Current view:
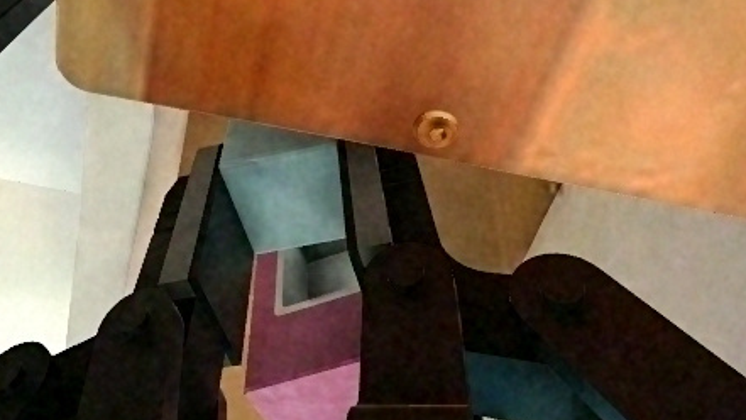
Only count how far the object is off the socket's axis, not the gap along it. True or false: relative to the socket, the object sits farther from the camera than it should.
False

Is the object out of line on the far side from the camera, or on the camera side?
On the camera side, 7 mm.

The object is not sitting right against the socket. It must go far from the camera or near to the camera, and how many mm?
Far from the camera, by 7 mm.

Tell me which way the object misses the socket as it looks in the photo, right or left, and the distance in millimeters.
Right, 1 millimeter

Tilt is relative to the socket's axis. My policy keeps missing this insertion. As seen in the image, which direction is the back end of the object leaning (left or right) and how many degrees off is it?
Right, 9 degrees

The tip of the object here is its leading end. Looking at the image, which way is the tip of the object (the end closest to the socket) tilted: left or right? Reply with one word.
left
